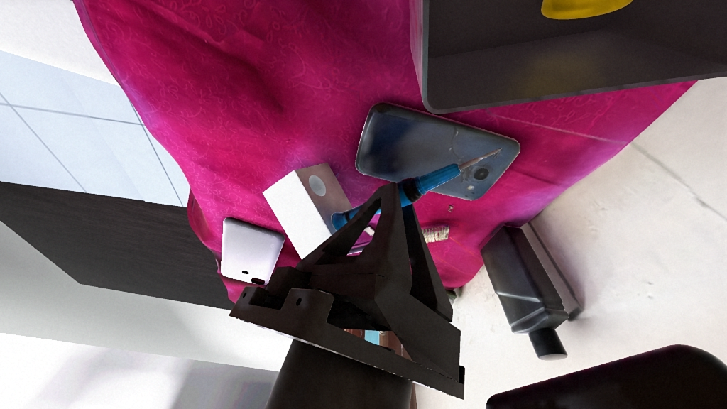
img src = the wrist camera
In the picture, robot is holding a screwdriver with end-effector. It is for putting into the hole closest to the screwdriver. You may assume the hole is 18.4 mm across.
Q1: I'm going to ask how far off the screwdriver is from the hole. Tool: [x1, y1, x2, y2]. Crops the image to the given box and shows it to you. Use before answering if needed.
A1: [290, 180, 390, 280]
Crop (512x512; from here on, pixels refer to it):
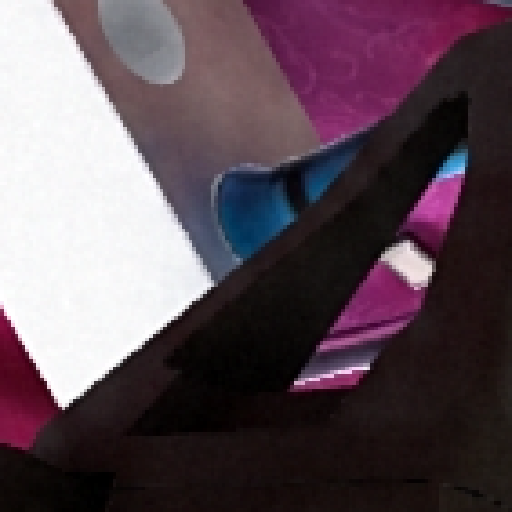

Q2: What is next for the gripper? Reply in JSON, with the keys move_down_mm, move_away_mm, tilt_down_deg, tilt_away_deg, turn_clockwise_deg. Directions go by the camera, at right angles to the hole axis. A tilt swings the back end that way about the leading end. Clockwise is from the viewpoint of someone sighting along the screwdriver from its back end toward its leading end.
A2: {"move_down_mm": 0.0, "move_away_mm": 1.7, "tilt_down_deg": -1, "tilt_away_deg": 1, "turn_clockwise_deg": 0}
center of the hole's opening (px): (251, 221)
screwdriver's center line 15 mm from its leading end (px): (326, 187)
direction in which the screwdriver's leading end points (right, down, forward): [-0.79, 0.37, 0.49]
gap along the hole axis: 1.4 mm
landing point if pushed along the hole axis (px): (245, 224)
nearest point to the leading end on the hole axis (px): (258, 217)
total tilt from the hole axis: 2 deg
